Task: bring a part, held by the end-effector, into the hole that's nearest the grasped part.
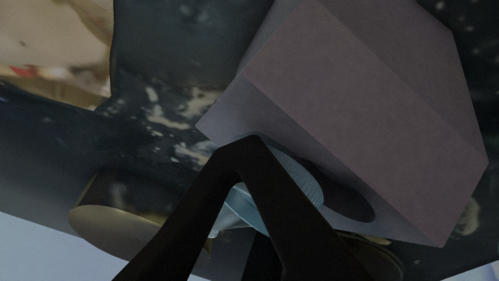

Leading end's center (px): x=283, y=174
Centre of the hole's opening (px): x=326, y=189
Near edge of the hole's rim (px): x=339, y=176
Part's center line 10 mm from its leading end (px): x=265, y=198
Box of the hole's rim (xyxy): [281, 155, 375, 222]
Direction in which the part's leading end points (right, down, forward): [0.58, -0.73, 0.37]
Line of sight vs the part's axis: 69 degrees
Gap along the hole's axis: 4.1 mm
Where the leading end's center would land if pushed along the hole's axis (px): x=290, y=163
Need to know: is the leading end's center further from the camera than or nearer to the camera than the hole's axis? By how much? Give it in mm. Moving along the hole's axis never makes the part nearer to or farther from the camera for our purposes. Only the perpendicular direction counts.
Nearer, 0.9 mm
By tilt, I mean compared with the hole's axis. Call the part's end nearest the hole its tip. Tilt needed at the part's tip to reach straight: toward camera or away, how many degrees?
Toward, 6°
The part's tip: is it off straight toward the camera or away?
Away, by 6°.
